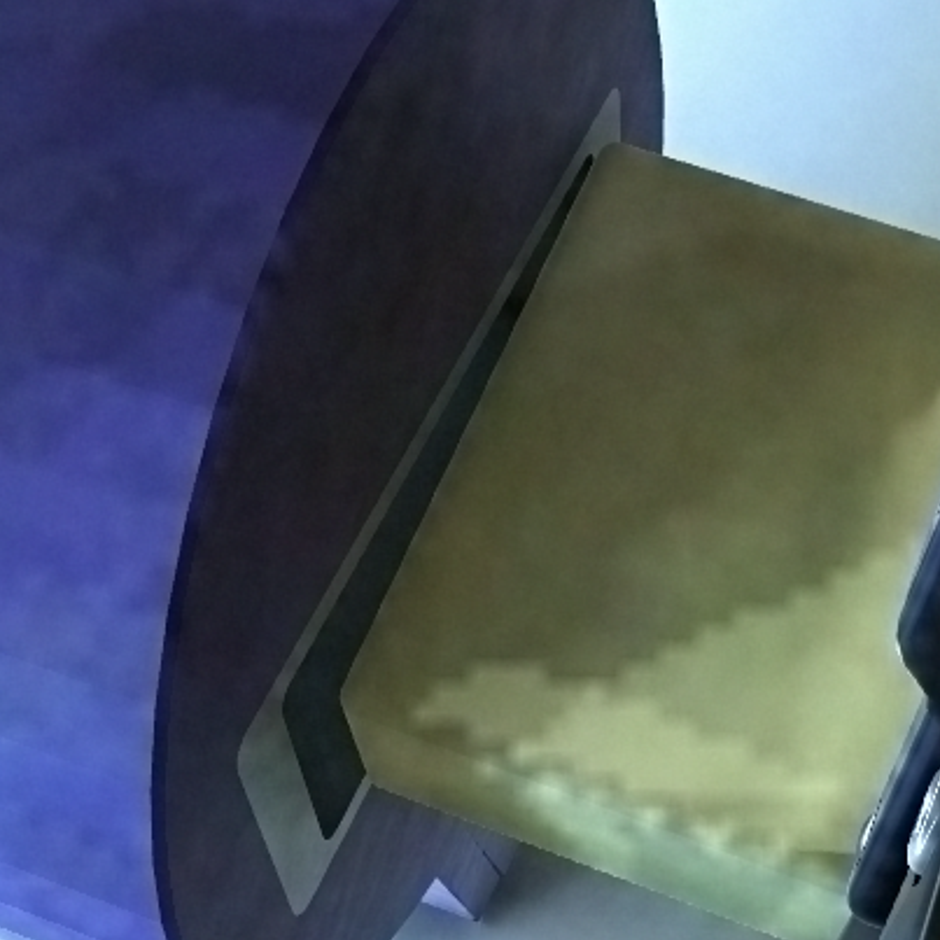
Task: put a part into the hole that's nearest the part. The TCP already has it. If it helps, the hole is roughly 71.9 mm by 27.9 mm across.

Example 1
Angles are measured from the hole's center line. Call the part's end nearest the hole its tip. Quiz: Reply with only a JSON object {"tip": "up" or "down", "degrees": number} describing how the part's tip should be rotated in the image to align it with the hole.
{"tip": "down", "degrees": 2}
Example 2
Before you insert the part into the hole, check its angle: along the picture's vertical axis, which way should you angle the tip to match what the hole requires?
Down
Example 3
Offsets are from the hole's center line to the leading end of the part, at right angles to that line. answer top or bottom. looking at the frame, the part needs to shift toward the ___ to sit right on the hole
bottom
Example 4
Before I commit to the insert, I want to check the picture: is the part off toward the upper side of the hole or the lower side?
It's off toward the upper side in the picture.
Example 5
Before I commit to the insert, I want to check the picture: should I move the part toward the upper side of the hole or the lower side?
Move it toward the lower side in the picture.
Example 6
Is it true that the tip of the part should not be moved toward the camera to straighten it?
Yes
